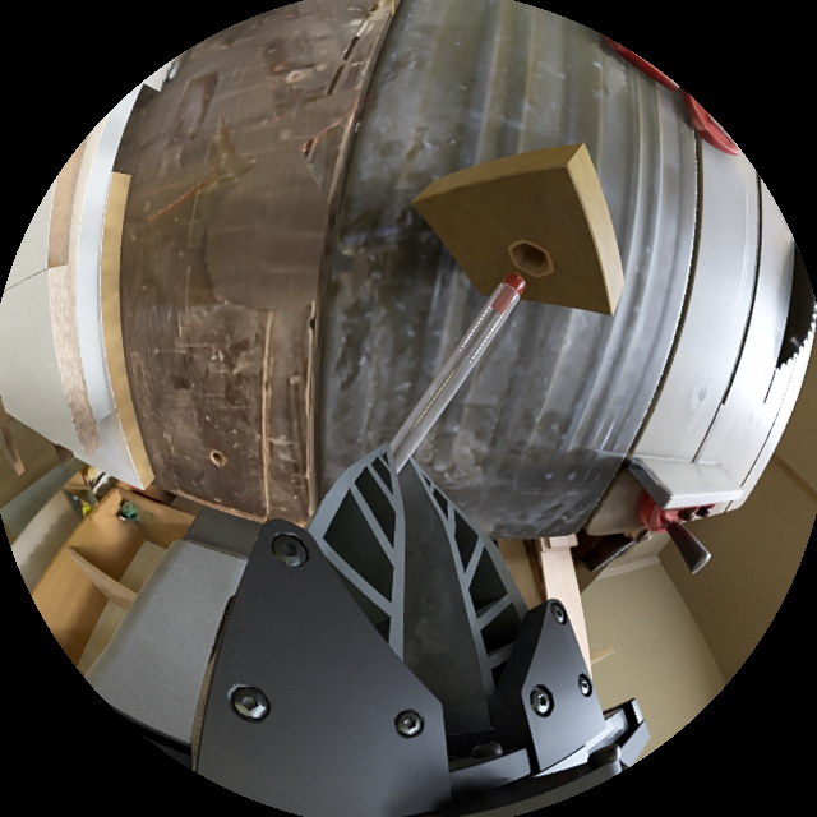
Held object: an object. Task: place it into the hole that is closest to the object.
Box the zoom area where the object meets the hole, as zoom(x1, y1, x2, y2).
zoom(430, 210, 590, 370)
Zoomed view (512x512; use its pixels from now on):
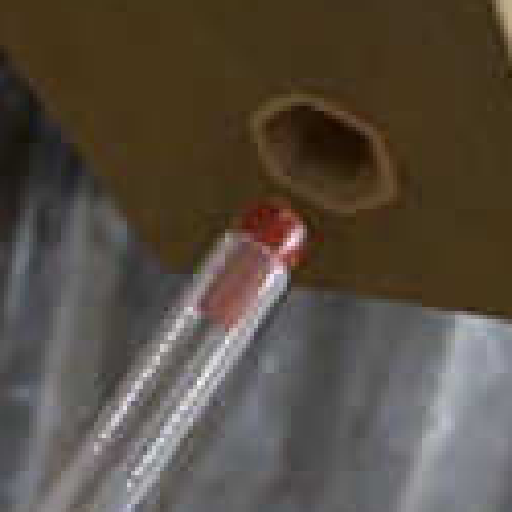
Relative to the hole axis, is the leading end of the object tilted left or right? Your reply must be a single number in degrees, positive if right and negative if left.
0
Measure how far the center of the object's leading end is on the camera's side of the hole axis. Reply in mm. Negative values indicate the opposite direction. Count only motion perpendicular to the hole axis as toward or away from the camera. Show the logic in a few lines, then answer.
Leading end at [282, 214], hole at [321, 155]
Gap along the axis ≈ 7.7 mm
Pushed straight in, it lands at [313, 167]
Its miss has a component of 14.0 px away from the camera
Scale that way ≈ 5.96 px/mm
Offset = 14.0 / 5.96 = 2.3 mm
Answer: -2.3
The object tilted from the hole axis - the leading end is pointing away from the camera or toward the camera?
toward
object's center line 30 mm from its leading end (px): [121, 454]
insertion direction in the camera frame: [0.57, -0.82, 0.05]
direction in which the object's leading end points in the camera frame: [0.56, -0.81, -0.16]
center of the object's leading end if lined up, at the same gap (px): [290, 203]
